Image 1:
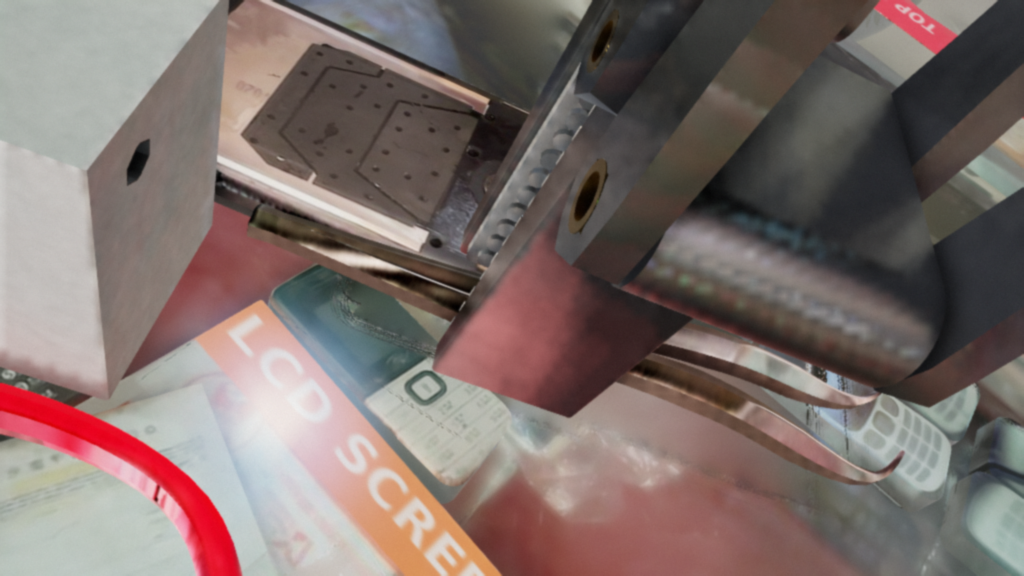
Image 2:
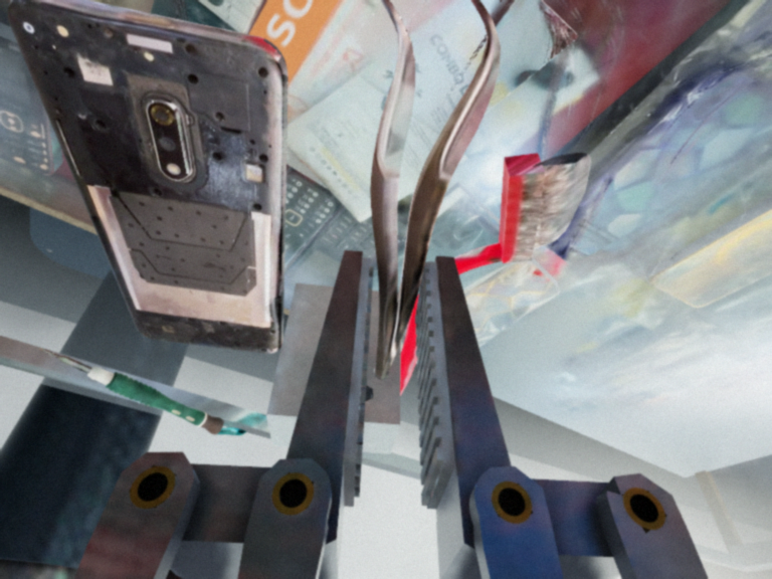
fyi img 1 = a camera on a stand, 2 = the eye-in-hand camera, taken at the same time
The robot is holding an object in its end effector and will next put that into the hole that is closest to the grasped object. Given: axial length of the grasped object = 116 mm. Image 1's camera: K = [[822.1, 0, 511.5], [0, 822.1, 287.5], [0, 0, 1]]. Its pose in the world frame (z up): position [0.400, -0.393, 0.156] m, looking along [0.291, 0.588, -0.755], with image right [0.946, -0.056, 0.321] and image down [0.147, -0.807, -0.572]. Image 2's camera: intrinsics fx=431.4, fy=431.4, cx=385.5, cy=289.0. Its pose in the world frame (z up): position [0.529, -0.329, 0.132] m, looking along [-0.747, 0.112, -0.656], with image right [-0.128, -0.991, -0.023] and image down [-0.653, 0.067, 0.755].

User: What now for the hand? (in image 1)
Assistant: Move the object 2 mm toward the top of the picture and 5 mm away from the viewer. Then guide it straight in.
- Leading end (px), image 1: [252, 218]
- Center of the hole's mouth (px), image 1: [138, 161]
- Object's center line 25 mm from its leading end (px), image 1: [408, 273]
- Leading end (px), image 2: [381, 373]
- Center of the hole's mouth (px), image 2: [363, 393]
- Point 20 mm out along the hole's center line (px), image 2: [367, 366]
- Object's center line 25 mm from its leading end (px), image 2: [388, 331]
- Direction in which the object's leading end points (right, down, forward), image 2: [-0.10, 0.66, 0.75]
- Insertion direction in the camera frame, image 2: [-0.12, 0.65, 0.75]
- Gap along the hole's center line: 20 mm
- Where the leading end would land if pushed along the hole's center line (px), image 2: [375, 399]
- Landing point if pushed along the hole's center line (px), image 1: [123, 172]
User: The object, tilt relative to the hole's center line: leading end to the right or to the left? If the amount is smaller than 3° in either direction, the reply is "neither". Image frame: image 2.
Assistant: neither
